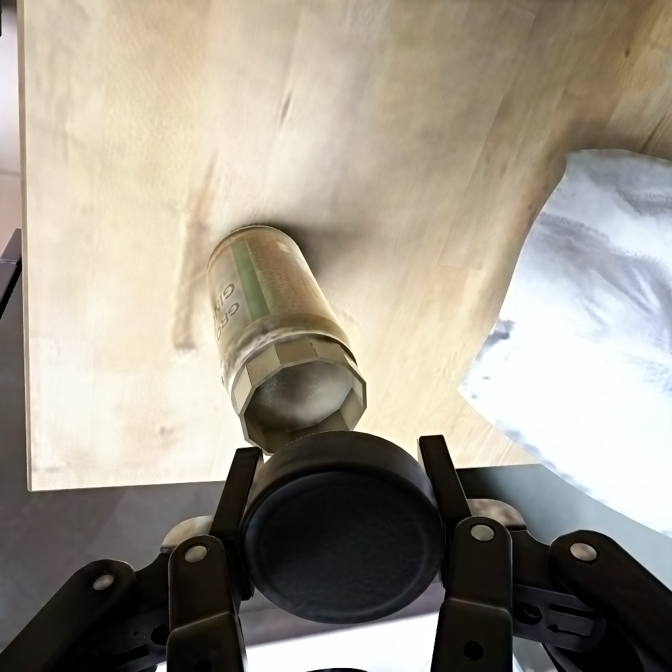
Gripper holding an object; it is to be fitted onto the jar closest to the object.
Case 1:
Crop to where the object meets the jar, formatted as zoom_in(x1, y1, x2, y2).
zoom_in(190, 300, 510, 620)
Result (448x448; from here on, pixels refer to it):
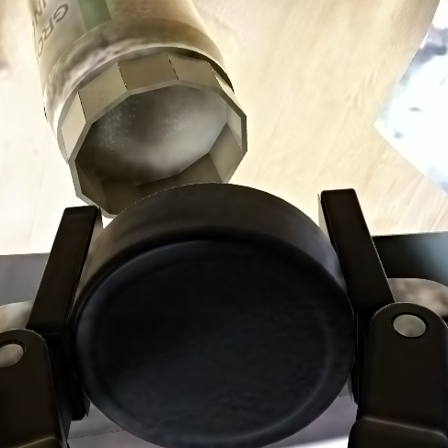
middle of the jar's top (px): x=161, y=156
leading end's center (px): x=212, y=292
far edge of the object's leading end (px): x=239, y=390
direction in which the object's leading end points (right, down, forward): [0.01, -0.35, 0.94]
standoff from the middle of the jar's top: 39.1 mm
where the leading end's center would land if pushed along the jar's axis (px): x=159, y=154
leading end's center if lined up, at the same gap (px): x=214, y=293
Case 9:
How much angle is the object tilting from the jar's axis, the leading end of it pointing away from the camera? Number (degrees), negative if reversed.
18
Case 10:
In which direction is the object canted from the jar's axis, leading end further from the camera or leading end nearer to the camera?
further
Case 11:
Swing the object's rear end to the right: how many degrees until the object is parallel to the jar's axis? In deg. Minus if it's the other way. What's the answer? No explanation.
14
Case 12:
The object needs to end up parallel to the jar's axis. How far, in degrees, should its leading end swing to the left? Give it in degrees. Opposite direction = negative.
14
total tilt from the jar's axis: 23°
